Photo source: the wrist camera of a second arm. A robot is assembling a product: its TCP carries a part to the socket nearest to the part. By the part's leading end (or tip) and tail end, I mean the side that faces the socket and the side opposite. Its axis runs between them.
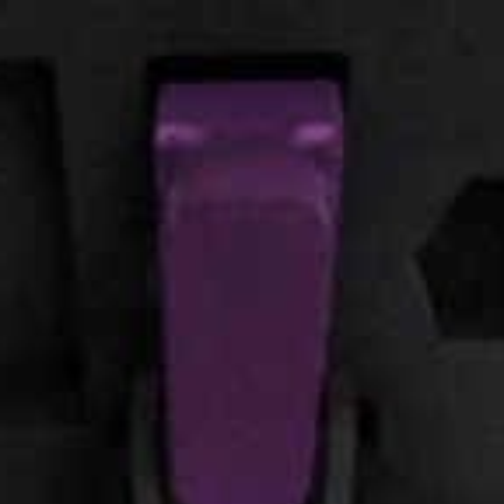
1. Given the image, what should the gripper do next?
It's lined up and straight, so guide it straight in.
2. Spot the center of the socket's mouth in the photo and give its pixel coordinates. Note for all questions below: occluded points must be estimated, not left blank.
(239, 265)
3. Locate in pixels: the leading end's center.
(244, 276)
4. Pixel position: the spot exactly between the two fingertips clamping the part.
(242, 425)
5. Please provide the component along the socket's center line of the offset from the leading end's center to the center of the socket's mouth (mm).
2 mm
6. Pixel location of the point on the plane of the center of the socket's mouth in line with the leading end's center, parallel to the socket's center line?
(244, 272)
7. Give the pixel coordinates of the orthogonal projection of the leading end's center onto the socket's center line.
(239, 269)
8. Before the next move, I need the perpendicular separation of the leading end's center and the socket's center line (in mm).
2 mm
